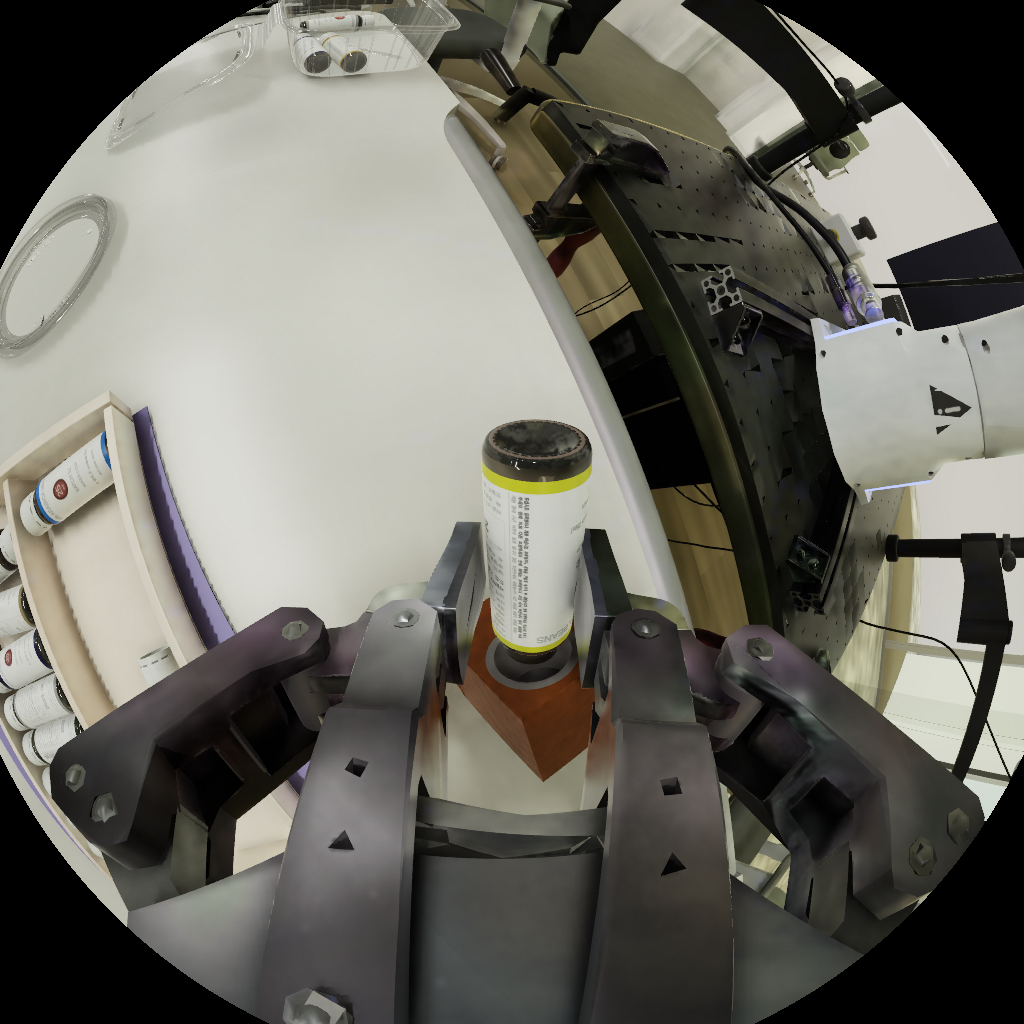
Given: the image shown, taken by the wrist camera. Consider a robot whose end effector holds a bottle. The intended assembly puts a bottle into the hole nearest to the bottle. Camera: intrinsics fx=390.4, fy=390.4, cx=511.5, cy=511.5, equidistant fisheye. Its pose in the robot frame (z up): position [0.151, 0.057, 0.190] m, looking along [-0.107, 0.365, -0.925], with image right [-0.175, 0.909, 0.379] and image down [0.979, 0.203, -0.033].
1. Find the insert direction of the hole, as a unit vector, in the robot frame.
[0.78, 0.51, -0.36]
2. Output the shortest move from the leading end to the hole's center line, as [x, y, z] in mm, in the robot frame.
[0.0, -0.3, -0.4]
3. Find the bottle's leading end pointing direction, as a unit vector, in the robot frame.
[0.74, 0.39, -0.55]
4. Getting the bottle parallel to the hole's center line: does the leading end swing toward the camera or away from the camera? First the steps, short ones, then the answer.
If it were straight, the bottle would be seen about 45° from end-on
It's seen about 36° from end-on
Its tail end leans 45 - 36 = 9° toward the camera, so its leading end points away from the camera
Answer: toward
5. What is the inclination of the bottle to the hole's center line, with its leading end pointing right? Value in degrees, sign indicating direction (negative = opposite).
-9
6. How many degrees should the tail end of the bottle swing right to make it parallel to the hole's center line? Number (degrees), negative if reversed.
-9
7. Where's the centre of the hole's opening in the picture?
(532, 651)
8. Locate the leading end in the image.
(531, 641)
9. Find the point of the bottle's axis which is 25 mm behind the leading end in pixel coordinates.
(533, 588)
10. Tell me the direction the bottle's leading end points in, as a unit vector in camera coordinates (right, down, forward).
[0.01, 0.82, 0.57]
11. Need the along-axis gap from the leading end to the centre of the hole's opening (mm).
5.4 mm
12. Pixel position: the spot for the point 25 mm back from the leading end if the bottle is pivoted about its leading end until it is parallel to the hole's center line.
(517, 580)
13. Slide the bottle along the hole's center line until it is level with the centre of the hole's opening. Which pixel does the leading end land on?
(533, 652)
